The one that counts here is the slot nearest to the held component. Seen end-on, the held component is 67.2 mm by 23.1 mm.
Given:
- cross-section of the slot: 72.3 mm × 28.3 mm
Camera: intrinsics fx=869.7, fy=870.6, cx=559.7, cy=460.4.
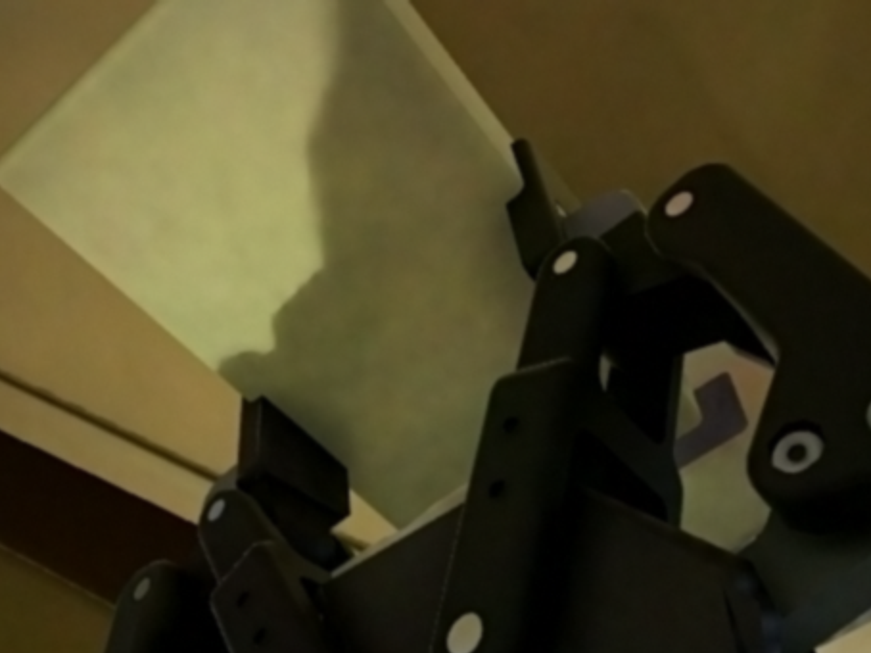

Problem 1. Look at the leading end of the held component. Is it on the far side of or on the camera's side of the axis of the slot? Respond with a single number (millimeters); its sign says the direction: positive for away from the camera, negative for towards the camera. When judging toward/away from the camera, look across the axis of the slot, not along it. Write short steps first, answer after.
Leading end at [568, 474], slot at [598, 481]
Gap along the axis ≈ 5.5 mm
Pushed straight in, it lands at [582, 491]
Its miss has a component of 2.8 px away from the camera
Scale that way ≈ 1.95 px/mm
Offset = 2.8 / 1.95 = 1.4 mm
So: 1.4
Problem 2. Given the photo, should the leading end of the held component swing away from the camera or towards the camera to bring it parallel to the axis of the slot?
towards
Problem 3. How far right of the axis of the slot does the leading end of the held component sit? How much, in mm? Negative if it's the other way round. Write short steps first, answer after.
Leading end at [568, 474], slot at [598, 481]
Gap along the axis ≈ 5.5 mm
Pushed straight in, it lands at [582, 491]
Its miss has a component of 18.7 px left
Scale that way ≈ 4.43 px/mm
Offset = 18.7 / 4.43 = 4.2 mm
So: -4.2
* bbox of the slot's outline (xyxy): [467, 369, 750, 596]
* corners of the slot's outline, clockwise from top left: [478, 524], [727, 369], [750, 427], [467, 596]
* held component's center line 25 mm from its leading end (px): [498, 400]
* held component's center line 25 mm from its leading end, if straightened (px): [499, 392]
